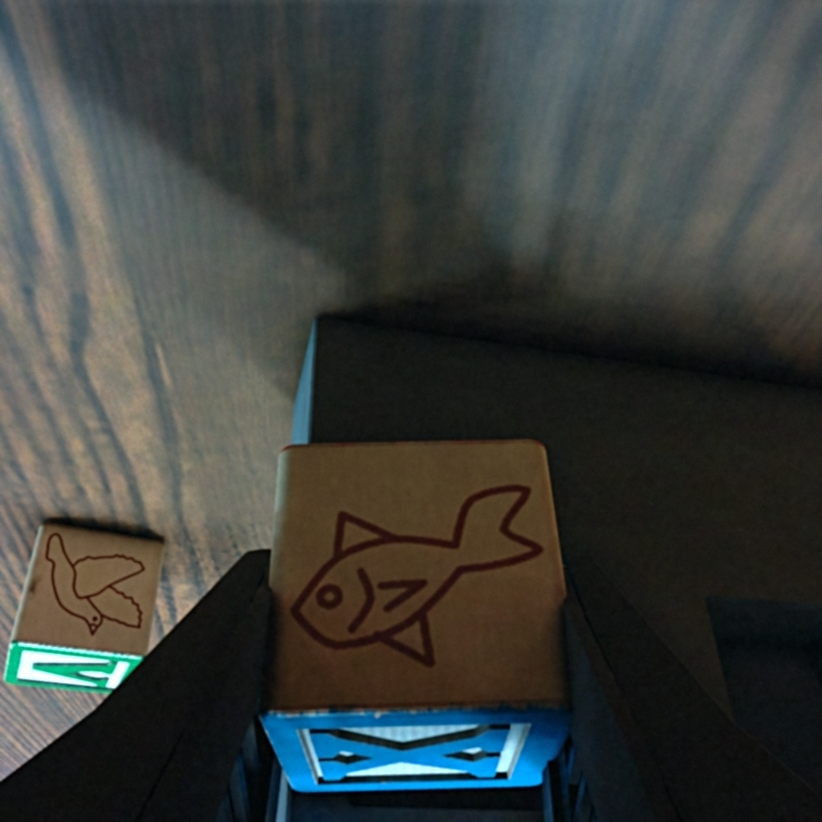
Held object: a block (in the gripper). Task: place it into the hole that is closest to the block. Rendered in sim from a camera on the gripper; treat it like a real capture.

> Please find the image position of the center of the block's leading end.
(414, 665)
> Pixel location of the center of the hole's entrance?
(464, 682)
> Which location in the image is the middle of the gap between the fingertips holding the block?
(417, 594)
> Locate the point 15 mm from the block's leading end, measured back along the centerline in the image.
(415, 619)
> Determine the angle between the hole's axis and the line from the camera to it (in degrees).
25
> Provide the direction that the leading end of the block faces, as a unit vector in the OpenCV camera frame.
[0.00, 0.60, 0.80]
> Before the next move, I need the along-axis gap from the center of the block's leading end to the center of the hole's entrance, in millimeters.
4.4
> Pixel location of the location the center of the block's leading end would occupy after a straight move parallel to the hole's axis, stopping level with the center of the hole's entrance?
(406, 676)
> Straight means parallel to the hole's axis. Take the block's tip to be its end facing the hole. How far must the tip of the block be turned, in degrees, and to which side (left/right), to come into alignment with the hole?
14 degrees, left
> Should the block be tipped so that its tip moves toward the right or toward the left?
Its tip should move toward the left.
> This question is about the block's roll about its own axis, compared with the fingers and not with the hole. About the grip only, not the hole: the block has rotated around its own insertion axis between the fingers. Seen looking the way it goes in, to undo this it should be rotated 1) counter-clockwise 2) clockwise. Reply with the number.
2
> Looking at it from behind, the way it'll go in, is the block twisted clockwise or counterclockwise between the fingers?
counterclockwise
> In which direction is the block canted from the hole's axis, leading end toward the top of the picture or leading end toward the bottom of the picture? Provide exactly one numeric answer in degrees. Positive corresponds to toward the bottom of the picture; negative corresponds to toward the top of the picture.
1
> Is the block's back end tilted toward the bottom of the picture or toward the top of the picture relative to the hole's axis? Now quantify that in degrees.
1° up
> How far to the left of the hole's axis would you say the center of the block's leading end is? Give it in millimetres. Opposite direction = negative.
8.1
